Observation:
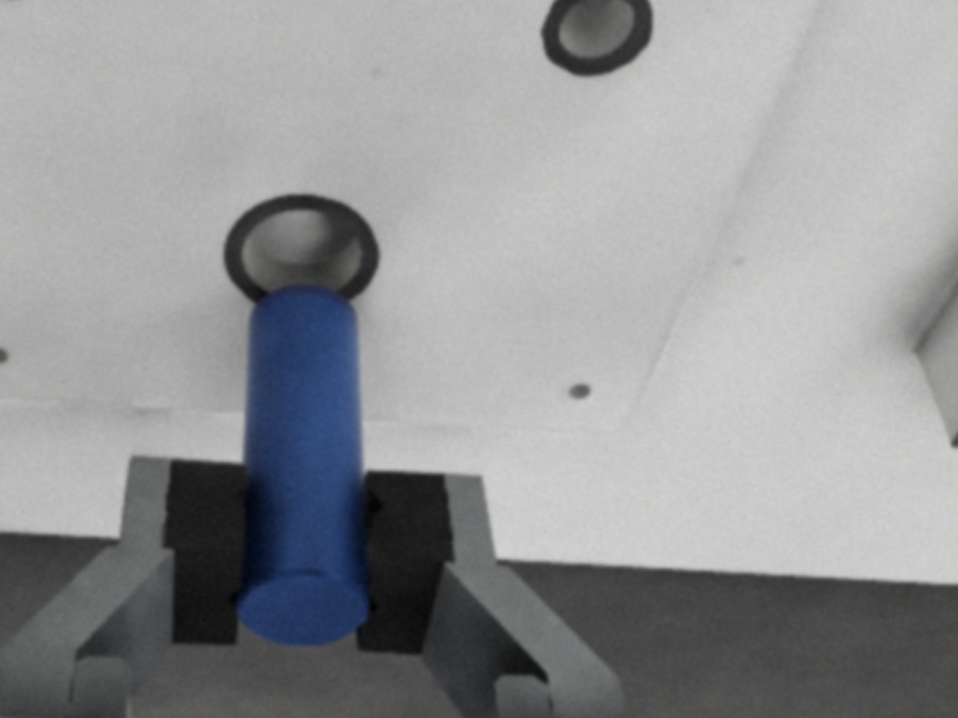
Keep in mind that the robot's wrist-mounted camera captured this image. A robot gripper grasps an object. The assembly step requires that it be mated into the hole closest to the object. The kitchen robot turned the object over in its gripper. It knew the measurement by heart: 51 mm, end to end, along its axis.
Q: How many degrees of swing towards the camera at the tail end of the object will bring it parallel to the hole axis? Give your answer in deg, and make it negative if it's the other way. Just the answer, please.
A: -1

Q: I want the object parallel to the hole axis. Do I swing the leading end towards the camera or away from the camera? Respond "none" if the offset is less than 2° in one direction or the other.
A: none

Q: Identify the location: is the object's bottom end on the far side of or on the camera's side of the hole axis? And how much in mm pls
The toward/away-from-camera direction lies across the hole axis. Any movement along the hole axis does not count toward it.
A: far side, 9.9 mm

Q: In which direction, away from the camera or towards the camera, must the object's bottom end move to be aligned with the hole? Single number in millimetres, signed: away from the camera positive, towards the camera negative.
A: -9.9

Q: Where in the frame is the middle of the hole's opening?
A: [301, 257]

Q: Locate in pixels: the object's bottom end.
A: [303, 324]

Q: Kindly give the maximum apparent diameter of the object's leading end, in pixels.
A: 111 px

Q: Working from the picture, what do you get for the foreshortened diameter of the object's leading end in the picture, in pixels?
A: 82 px

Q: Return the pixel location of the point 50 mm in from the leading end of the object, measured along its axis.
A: [303, 608]

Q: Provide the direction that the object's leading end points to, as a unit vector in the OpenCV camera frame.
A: [0.01, -0.79, 0.62]

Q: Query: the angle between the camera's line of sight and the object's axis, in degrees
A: 43°

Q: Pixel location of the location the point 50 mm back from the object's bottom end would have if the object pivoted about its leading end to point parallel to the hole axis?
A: [301, 613]

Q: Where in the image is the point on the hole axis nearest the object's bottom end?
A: [301, 272]

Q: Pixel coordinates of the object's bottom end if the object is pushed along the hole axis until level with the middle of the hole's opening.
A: [303, 309]
